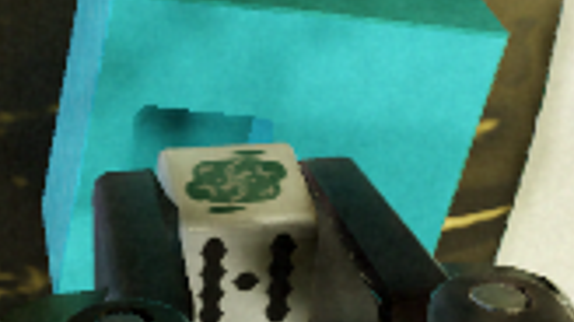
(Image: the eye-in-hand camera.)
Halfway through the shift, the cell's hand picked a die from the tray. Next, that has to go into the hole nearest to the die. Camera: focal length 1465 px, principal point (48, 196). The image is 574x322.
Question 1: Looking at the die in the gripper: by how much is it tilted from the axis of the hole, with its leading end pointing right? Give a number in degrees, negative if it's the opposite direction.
-0.1
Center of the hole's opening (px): (193, 173)
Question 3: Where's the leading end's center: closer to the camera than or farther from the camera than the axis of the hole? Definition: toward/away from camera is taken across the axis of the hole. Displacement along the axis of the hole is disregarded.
Closer
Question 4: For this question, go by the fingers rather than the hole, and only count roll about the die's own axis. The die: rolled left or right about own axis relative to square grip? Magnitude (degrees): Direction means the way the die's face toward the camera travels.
Right, 1.0°
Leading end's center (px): (220, 197)
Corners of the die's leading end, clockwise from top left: (155, 144), (292, 137), (281, 247), (151, 255)
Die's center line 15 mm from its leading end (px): (245, 274)
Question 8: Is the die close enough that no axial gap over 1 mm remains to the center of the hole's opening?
No
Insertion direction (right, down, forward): [-0.07, -0.52, 0.85]
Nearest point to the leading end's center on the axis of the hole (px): (207, 220)
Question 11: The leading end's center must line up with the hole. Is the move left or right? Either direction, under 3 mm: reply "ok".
ok
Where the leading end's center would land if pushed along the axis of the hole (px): (205, 151)
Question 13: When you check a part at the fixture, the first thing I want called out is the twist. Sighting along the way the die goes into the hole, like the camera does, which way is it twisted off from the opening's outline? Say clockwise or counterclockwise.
counterclockwise
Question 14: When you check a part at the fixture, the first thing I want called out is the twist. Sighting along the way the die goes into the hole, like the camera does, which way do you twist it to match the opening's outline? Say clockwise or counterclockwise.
clockwise
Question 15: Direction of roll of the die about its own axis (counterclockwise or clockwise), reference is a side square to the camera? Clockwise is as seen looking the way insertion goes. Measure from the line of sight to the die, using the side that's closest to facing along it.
Clockwise
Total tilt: 3.2°
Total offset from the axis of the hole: 3.5 mm
